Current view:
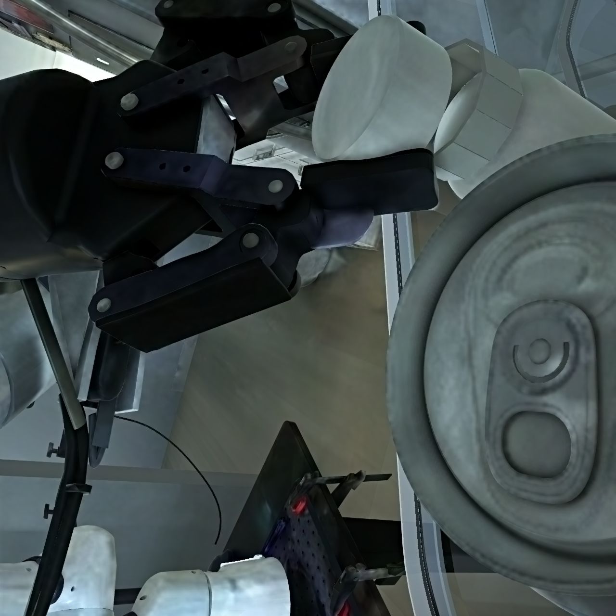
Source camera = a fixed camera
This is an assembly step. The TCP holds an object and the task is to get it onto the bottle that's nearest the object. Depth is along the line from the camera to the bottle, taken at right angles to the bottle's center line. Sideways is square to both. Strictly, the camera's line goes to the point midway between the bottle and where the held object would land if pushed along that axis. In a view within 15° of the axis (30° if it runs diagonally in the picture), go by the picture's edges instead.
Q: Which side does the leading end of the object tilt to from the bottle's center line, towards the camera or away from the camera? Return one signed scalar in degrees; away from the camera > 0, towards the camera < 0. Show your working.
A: If it were straight, the object would be seen about 61° from end-on
It's seen about 60° from end-on
Its back end leans 61 - 60 = 1° towards the camera, so its leading end points away from the camera
Final answer: 1
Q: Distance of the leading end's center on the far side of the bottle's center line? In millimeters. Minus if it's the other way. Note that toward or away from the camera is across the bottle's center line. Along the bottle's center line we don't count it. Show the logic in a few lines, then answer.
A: Leading end at [398, 116], bottle at [435, 103]
Gap along the axis ≈ 7.0 mm
Pushed straight on, it lands at [415, 125]
Its miss has a component of 7.5 px away from the camera
Scale that way ≈ 1.69 px/mm
Offset = 7.5 / 1.69 = 4.4 mm
Final answer: 4.4
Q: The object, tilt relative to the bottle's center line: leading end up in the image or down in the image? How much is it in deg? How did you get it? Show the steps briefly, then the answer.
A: Leading end at [398, 116]
10 mm back along its center line: [373, 102]
If it were straight, that would be at [372, 103]
The difference has a component of 0.9 px up in the image
At about 3.62 px/mm, that's 0.9 / 3.62 = 0.2 mm
Its back end leans asin(0.2 / 10) = 1° that way, so its leading end points down in the image
Final answer: Down, 1 degree
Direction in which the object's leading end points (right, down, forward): [0.84, 0.23, 0.49]
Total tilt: 2 degrees
